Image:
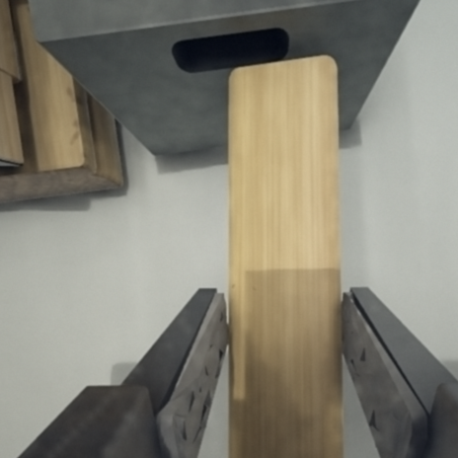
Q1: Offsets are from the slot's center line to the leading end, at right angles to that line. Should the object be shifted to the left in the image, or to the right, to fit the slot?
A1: It should be shifted to the left.

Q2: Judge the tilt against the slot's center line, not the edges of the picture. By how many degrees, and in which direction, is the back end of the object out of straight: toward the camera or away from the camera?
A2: 5°, toward the camera

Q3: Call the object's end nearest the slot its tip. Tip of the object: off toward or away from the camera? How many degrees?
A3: Away, 5°

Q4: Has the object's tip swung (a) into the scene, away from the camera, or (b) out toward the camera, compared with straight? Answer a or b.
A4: a

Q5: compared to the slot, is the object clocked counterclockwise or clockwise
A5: counterclockwise

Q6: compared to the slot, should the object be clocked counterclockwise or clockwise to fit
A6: clockwise

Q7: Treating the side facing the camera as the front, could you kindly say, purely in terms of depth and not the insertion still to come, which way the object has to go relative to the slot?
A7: Toward the front

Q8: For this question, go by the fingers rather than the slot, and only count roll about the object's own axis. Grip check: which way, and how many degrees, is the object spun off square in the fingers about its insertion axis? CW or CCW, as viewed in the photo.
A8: CCW 10°

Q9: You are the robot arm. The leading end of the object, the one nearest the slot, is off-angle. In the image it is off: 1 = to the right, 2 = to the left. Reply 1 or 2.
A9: 1

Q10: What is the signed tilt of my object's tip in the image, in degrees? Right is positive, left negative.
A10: 7°

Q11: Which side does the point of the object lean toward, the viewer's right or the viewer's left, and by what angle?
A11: The viewer's right, 7°
